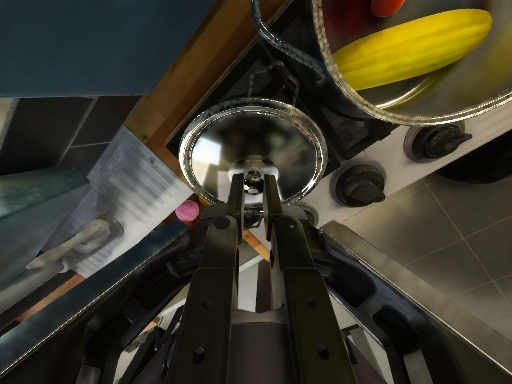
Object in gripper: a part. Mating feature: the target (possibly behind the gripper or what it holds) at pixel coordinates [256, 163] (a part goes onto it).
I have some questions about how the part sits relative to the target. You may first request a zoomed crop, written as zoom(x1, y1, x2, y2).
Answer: zoom(110, 70, 380, 340)
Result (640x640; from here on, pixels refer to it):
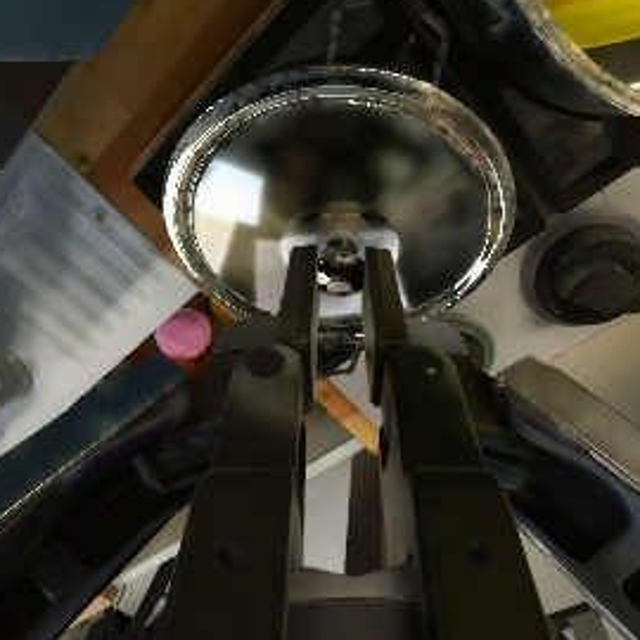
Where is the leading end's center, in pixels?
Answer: (339, 240)
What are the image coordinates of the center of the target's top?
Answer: (346, 222)
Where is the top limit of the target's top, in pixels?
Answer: (346, 60)
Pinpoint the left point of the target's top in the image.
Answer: (210, 219)
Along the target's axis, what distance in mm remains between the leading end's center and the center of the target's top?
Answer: Unclear when looking along the axis: roughly 16 to 31 mm. A side view would settle it.
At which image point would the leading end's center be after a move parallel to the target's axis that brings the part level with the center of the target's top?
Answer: (346, 222)
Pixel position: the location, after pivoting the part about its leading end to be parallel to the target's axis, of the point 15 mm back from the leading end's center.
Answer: (333, 256)
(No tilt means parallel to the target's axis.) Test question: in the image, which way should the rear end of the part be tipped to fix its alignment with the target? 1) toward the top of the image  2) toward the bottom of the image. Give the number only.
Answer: 1
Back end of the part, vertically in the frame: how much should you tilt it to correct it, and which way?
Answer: 26°, up
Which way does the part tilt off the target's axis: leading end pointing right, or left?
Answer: left
